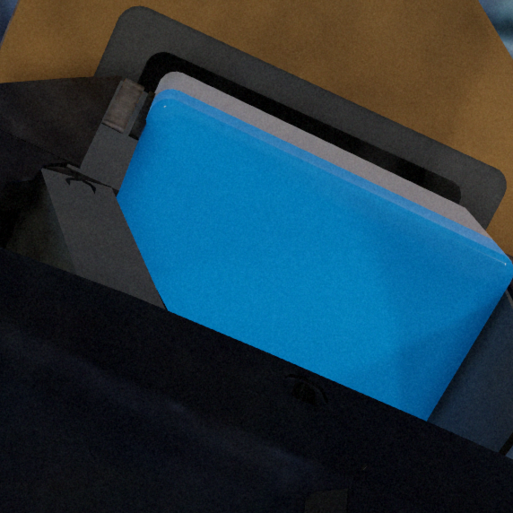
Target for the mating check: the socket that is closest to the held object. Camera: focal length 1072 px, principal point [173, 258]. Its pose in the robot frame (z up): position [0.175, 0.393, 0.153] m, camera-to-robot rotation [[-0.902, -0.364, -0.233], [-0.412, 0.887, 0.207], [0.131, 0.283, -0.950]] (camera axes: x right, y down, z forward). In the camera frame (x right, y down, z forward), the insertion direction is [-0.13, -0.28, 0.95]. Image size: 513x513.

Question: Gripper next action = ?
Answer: Swing the held object's tail end 9.7 degrees right, pivoting on its leading end. Then slide it straight in.

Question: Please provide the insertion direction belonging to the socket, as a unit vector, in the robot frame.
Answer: [0.00, 0.00, -1.00]

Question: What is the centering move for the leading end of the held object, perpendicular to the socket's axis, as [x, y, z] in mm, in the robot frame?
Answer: [0.0, 0.3, 0.0]

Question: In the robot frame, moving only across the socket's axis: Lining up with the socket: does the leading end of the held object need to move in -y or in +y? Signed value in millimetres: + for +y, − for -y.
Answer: 0.3
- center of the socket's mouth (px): [260, 236]
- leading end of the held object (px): [268, 244]
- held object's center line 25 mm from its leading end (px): [277, 300]
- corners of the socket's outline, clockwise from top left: [153, 45], [467, 187], [353, 405], [47, 287]
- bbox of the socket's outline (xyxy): [47, 45, 467, 405]
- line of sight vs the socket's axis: 19.6 degrees
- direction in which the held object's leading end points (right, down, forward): [0.04, -0.30, 0.95]
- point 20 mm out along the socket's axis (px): [289, 274]
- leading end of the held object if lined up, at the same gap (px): [267, 246]
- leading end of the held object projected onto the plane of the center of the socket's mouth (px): [261, 235]
